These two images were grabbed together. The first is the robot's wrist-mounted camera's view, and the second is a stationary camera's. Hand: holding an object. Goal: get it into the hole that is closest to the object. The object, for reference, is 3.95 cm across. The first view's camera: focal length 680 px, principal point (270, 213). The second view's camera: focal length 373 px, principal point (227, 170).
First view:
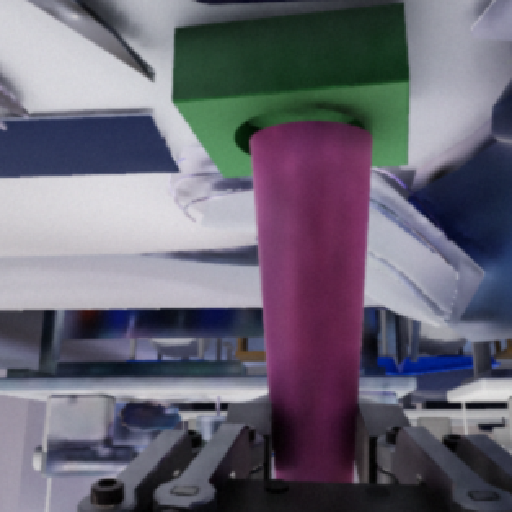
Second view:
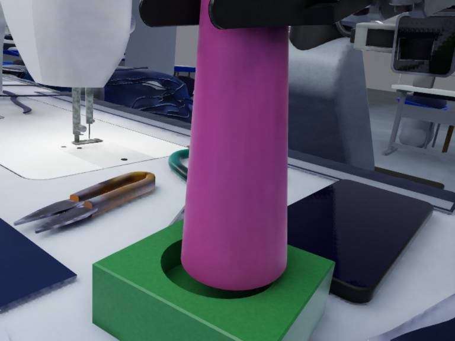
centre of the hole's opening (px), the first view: (300, 138)
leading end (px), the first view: (311, 141)
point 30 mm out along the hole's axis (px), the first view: (302, 225)
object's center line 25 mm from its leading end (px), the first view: (311, 217)
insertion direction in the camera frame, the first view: [0.00, -0.95, 0.32]
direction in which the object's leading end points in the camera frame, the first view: [0.01, -0.98, 0.22]
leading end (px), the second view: (233, 255)
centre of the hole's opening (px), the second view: (219, 262)
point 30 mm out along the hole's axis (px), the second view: (228, 187)
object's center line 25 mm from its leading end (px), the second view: (236, 195)
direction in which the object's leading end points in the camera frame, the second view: [-0.03, 0.93, 0.36]
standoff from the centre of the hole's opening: 3 mm
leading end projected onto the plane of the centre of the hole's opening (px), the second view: (232, 262)
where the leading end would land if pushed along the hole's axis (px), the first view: (310, 133)

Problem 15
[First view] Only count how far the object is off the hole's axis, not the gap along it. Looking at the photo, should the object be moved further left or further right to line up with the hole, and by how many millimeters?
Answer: Further left, 3 mm

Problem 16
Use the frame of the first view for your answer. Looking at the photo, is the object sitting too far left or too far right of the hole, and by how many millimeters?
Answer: Too far right, 3 mm

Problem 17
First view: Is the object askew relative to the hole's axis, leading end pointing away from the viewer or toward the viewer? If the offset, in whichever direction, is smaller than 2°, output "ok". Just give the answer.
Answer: toward

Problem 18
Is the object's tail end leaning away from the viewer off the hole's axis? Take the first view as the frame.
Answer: yes

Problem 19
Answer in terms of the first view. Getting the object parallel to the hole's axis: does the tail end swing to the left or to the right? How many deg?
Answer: 1° right

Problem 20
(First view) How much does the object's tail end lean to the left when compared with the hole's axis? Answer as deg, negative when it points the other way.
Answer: 1

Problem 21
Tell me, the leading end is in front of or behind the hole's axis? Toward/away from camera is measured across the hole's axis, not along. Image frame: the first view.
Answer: in front

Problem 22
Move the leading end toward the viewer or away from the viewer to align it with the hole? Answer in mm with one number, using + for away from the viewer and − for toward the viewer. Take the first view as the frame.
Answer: 4

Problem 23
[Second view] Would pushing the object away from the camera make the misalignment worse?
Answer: Yes
